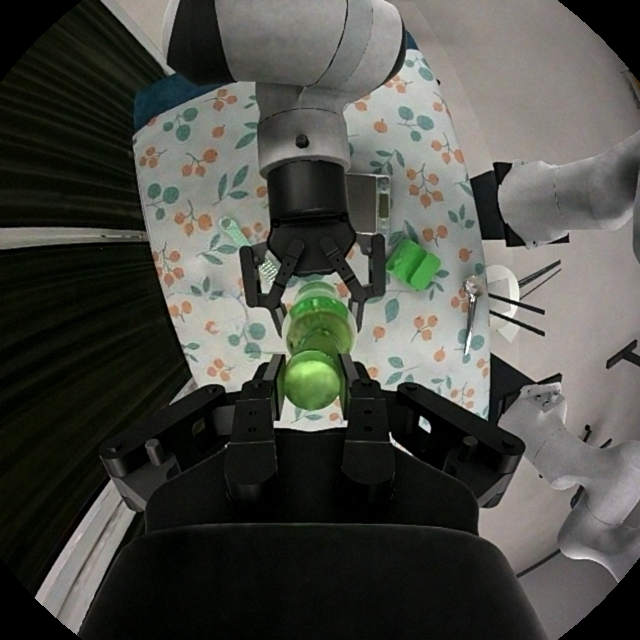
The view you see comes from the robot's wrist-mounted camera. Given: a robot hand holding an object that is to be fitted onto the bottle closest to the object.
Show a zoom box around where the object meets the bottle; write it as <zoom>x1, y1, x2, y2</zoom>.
<zoom>250, 310, 360, 420</zoom>
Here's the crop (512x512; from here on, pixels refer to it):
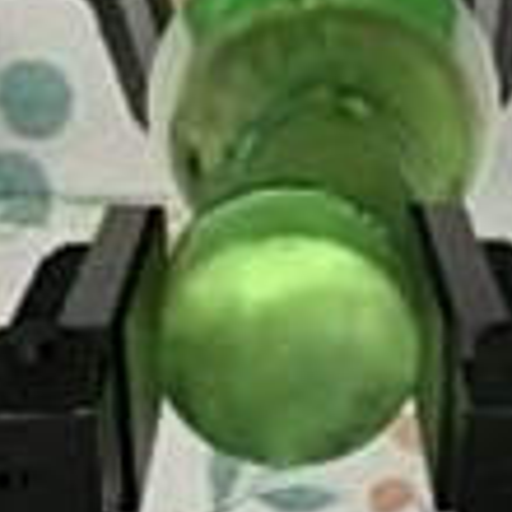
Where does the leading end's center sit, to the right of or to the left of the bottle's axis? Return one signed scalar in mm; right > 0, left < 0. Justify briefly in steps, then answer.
Leading end at (287, 295), bottle at (332, 234)
Gap along the axis ≈ 19.6 mm
Pushed straight on, it lands at (289, 234)
Its miss has a component of 42.7 px left
Scale that way ≈ 7.35 px/mm
Offset = 42.7 / 7.35 = 5.8 mm
Final answer: -5.8
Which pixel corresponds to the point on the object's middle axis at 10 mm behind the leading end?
(287, 332)
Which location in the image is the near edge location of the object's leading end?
(285, 178)
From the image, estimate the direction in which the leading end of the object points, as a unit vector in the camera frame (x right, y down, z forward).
[-0.03, -0.24, 0.97]
